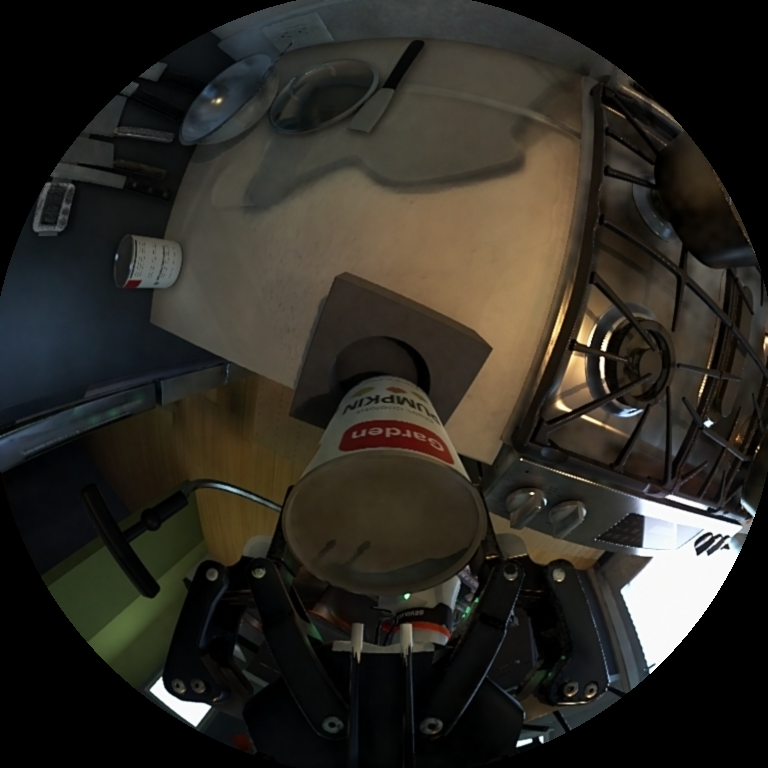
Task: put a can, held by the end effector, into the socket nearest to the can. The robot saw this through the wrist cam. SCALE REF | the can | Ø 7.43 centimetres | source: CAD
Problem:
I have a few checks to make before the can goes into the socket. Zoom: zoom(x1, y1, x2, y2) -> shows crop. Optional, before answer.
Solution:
zoom(230, 290, 630, 690)
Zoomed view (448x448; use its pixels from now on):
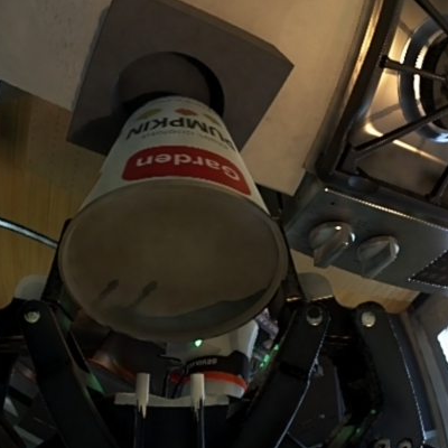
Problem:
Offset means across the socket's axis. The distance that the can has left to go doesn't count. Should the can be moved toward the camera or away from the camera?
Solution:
toward the camera
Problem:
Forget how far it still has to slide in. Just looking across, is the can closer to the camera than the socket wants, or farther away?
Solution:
farther away
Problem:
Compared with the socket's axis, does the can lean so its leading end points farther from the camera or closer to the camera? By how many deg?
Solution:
farther, 14.2°
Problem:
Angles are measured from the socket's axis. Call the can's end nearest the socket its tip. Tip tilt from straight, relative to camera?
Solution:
14.2° away from the camera.
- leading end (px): (174, 152)
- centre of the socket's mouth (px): (167, 106)
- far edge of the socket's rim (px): (166, 153)
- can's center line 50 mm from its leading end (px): (173, 190)
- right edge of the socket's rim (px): (224, 108)
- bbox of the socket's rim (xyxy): [110, 51, 224, 153]
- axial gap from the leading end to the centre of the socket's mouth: 16.9 mm
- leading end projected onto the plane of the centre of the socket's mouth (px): (174, 137)
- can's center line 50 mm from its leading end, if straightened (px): (174, 209)
